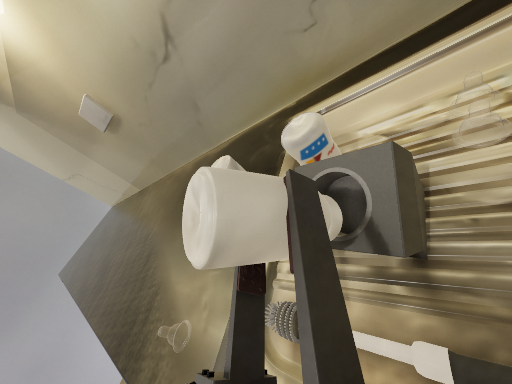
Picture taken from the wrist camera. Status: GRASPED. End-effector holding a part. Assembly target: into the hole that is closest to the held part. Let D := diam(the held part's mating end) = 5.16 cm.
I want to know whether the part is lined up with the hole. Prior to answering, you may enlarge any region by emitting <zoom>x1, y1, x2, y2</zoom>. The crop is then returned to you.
<zoom>140, 60, 450, 370</zoom>
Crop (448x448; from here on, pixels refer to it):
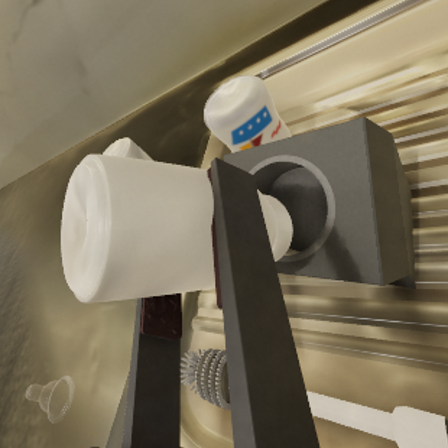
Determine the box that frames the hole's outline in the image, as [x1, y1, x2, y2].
[240, 161, 327, 255]
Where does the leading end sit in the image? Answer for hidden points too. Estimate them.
[263, 228]
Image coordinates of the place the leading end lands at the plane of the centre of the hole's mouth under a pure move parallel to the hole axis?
[280, 228]
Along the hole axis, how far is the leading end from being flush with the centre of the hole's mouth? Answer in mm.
16.9 mm
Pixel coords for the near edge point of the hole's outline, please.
[327, 207]
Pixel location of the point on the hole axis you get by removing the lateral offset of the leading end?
[261, 206]
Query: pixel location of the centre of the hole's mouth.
[278, 207]
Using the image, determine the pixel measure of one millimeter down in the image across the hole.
1.7
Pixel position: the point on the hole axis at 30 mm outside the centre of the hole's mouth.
[246, 206]
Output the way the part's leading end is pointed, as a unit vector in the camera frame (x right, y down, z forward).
[0.84, 0.08, 0.54]
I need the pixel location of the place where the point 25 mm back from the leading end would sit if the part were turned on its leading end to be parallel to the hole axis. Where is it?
[233, 229]
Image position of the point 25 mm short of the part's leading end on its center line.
[229, 228]
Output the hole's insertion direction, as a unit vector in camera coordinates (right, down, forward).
[0.79, 0.07, 0.61]
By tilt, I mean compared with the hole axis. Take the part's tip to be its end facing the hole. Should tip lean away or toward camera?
away
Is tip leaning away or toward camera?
toward
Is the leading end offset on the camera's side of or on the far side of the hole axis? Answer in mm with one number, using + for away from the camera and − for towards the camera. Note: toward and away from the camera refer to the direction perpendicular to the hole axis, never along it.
-0.8
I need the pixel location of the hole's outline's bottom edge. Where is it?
[279, 255]
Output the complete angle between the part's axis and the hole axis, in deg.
5.3
